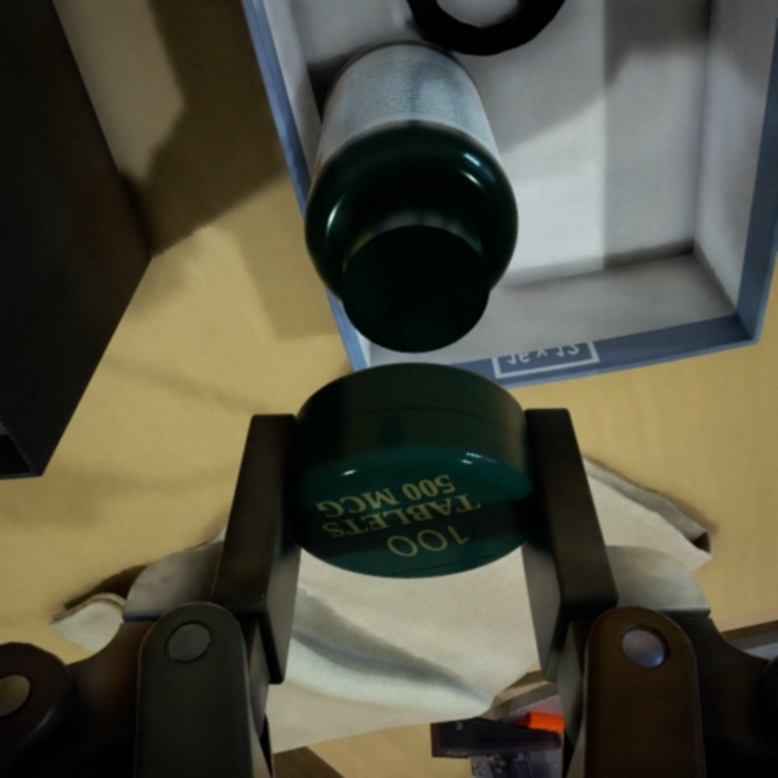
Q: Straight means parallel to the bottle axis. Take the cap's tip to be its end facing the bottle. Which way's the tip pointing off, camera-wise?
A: Toward the camera.
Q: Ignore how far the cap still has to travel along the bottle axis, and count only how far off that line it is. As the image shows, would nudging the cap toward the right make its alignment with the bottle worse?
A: No
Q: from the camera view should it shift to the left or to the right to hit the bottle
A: to the right
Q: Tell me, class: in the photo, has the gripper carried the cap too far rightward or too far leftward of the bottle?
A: It has carried it too far leftward.
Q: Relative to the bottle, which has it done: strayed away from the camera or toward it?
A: away
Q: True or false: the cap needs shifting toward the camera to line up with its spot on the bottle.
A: True
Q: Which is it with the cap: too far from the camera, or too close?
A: Too far from the camera, 3.9 mm.
